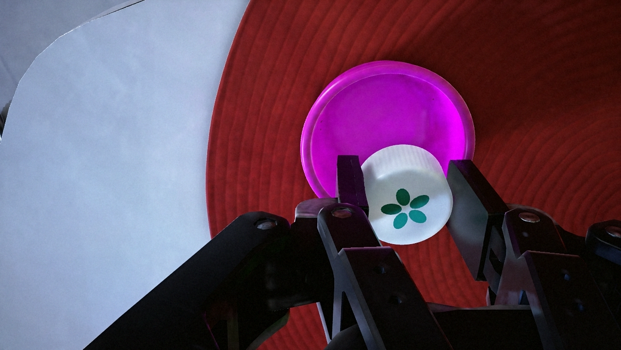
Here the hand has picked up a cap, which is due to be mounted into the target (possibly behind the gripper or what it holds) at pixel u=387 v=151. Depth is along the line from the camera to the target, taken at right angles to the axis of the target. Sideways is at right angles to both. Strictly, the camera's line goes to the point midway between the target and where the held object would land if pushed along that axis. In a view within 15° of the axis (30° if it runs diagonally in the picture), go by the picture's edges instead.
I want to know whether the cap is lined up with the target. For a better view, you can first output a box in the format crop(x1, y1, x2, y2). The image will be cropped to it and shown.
crop(260, 40, 570, 350)
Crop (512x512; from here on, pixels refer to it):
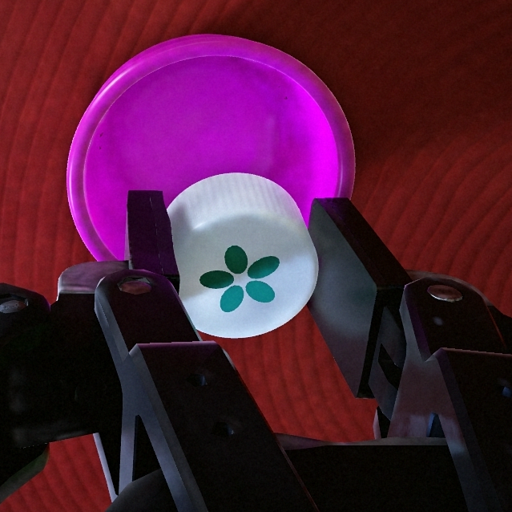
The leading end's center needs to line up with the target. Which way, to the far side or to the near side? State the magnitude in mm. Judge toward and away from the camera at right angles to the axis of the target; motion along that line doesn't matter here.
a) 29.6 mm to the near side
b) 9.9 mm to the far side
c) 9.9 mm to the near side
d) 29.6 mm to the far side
c
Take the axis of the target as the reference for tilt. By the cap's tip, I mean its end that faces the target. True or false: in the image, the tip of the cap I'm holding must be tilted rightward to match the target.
False
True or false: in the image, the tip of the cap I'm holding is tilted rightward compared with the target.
True
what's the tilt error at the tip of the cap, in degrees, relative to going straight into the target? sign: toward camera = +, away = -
+6°
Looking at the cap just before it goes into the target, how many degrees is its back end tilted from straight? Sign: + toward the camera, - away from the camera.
-6°
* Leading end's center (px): [229, 235]
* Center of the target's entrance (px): [211, 184]
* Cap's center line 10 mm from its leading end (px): [236, 262]
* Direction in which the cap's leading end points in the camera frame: [0.00, -0.51, 0.86]
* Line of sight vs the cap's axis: 33 degrees
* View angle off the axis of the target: 24 degrees
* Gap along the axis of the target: 4.9 mm
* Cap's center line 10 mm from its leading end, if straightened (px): [237, 257]
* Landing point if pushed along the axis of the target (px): [225, 224]
